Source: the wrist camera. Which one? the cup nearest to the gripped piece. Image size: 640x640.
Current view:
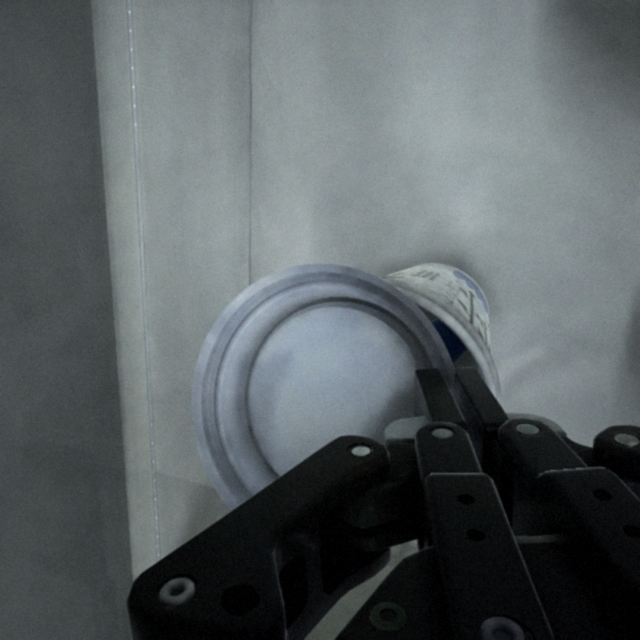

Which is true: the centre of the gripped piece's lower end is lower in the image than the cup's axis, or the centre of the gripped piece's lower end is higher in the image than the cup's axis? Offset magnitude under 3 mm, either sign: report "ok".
higher
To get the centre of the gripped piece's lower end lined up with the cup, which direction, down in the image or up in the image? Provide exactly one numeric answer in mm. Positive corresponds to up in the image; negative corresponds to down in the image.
-6
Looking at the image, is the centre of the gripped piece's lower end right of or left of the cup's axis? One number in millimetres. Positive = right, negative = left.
-8
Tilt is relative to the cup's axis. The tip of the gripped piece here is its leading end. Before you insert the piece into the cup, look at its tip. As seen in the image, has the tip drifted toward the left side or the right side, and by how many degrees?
The right side, 2 degrees
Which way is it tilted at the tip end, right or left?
right
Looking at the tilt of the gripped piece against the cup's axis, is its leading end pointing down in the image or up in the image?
down
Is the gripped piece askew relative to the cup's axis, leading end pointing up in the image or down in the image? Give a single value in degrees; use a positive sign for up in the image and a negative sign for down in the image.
-17
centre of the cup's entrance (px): (372, 400)
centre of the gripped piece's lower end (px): (336, 402)
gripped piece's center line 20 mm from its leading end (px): (313, 408)
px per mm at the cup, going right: 2.6
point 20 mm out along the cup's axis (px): (356, 423)
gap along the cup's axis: 19 mm
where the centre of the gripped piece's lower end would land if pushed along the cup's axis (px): (353, 382)
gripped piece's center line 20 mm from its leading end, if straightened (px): (314, 427)
